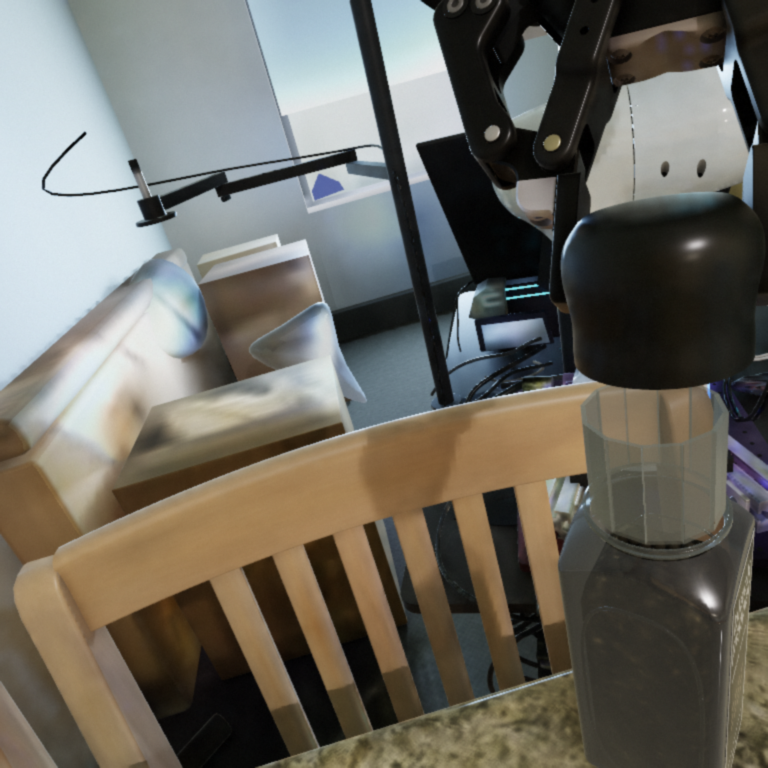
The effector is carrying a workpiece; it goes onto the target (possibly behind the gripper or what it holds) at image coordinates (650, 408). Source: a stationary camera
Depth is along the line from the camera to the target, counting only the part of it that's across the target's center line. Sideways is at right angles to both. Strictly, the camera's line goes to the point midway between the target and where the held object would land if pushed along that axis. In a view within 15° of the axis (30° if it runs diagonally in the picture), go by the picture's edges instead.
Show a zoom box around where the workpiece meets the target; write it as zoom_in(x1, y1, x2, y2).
zoom_in(338, 140, 768, 570)
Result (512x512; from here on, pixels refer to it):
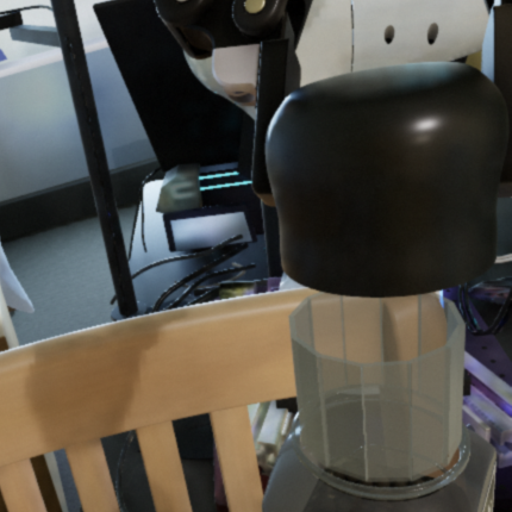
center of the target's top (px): (371, 319)
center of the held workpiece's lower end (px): (382, 255)
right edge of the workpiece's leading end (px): (496, 249)
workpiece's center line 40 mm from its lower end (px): (376, 86)
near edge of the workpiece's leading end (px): (384, 297)
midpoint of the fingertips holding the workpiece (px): (379, 202)
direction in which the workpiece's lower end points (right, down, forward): [0.22, 0.90, 0.38]
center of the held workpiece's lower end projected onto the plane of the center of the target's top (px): (384, 318)
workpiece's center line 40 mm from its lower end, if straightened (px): (377, 90)
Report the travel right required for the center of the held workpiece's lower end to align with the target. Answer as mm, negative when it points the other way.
-2.8
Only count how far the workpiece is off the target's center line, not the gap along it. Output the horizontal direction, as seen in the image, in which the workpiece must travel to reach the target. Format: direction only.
left
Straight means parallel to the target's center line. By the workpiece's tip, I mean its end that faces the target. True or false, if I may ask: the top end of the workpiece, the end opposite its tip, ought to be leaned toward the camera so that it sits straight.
True
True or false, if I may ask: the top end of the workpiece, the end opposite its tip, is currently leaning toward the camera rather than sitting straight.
False
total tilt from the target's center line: 4°
